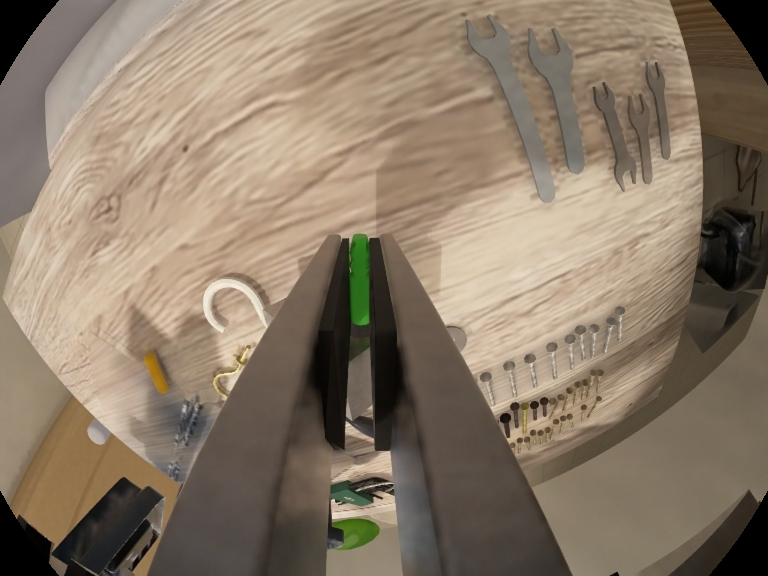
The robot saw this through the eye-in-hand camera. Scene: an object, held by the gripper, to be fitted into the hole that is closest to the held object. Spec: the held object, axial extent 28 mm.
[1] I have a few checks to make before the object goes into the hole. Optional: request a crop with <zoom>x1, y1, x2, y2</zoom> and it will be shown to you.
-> <zoom>280, 220, 440, 380</zoom>
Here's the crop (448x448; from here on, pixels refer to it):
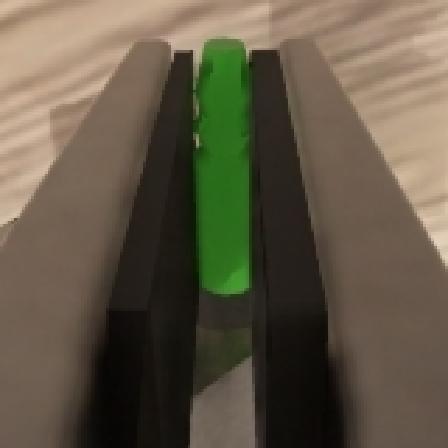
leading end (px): (227, 277)
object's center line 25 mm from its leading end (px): (224, 72)
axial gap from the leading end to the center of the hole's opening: 4.2 mm
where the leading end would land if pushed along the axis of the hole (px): (230, 306)
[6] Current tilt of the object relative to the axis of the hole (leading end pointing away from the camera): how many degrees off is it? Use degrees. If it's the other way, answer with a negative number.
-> 1
